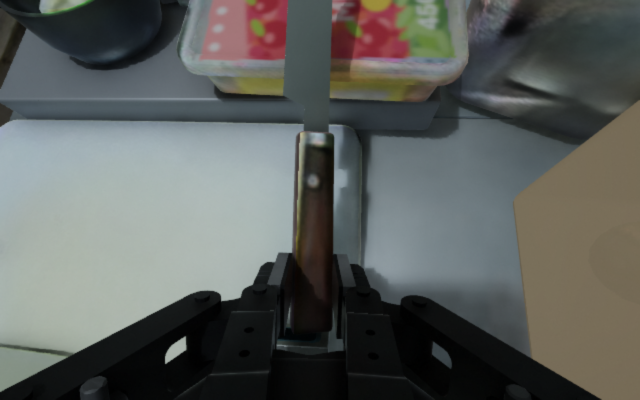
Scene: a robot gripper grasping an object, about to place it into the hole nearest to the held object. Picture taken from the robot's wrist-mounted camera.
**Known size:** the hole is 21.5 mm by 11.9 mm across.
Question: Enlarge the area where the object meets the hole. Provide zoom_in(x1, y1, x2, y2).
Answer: zoom_in(200, 150, 410, 360)
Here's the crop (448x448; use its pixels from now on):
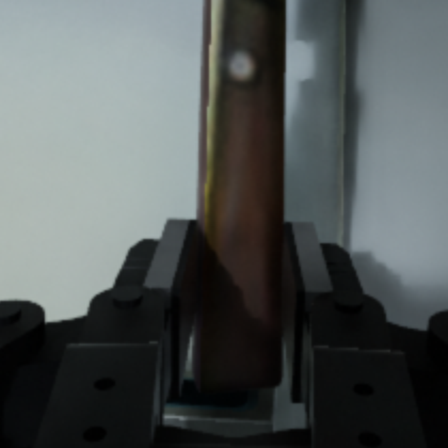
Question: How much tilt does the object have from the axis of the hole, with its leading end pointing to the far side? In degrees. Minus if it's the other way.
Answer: 1
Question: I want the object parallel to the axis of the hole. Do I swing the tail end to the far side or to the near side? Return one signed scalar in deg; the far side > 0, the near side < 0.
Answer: 1
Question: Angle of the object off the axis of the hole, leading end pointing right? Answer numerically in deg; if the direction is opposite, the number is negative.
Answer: 0
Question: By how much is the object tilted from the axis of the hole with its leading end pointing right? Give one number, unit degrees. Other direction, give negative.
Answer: 0
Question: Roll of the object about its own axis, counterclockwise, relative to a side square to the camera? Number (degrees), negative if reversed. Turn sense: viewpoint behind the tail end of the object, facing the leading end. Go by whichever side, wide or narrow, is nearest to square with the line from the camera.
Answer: 13
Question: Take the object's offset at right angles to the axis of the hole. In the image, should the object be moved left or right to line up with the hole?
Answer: Left
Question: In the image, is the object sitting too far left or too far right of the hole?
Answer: Right
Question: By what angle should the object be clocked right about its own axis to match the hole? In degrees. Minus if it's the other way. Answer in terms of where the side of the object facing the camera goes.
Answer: -18
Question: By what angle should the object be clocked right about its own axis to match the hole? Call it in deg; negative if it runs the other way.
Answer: -18
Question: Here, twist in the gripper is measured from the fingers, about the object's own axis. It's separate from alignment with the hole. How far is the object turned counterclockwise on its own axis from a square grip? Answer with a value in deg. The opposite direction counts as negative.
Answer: 13
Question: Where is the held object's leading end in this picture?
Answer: (236,384)
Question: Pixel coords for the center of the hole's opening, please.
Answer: (202,392)
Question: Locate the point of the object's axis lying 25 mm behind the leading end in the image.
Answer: (239,280)
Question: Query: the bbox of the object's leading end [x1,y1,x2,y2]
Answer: [191, 370, 283, 399]
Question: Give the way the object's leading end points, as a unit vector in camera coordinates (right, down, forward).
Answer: [-0.02, 1.00, 0.09]
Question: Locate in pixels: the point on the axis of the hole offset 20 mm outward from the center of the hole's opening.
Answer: (203,309)
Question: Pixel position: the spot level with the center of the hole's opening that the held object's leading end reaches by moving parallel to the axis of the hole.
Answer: (236,392)
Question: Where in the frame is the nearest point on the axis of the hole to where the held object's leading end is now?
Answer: (202,384)
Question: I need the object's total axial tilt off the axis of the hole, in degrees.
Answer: 1
